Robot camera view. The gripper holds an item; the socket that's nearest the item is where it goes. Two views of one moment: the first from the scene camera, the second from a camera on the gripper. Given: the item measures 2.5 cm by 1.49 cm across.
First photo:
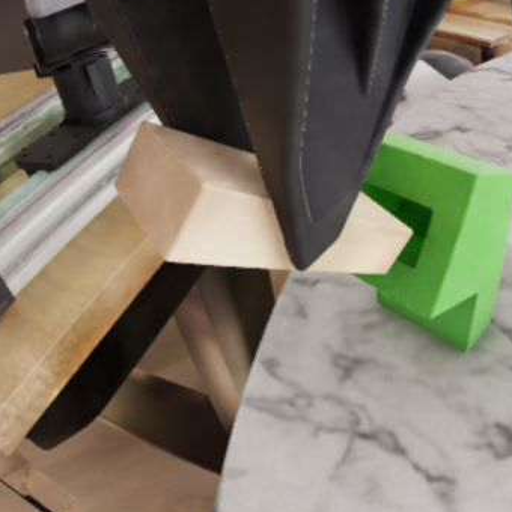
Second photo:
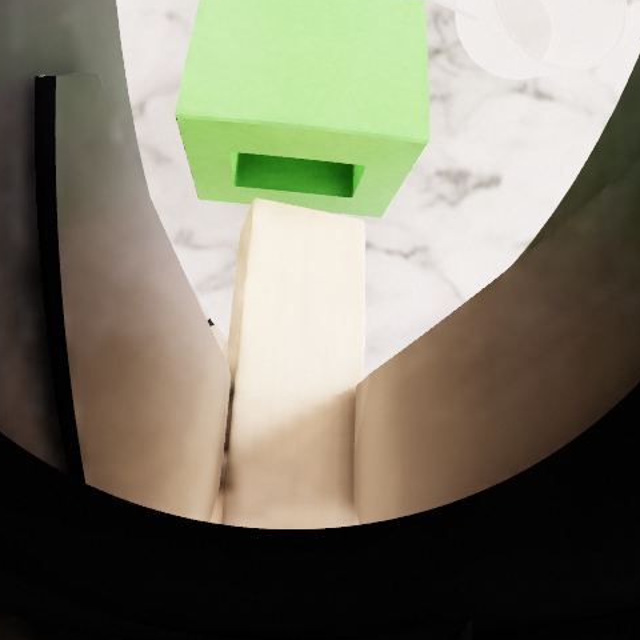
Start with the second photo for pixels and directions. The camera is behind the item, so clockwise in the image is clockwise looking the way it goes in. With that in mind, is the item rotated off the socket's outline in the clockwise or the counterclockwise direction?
It's rotated off in the clockwise direction.
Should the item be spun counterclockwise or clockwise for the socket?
Counterclockwise
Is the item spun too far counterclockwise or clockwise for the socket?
Clockwise
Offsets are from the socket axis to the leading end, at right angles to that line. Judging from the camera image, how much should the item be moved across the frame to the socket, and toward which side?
2.2 mm toward the left
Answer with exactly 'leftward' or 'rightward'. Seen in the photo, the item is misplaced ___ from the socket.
rightward
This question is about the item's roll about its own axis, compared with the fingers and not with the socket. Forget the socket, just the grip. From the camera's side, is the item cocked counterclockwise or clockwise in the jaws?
clockwise
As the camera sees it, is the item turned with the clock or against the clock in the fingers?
with
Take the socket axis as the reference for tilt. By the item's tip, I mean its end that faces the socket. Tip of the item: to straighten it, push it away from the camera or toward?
Toward
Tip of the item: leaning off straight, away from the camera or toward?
Away
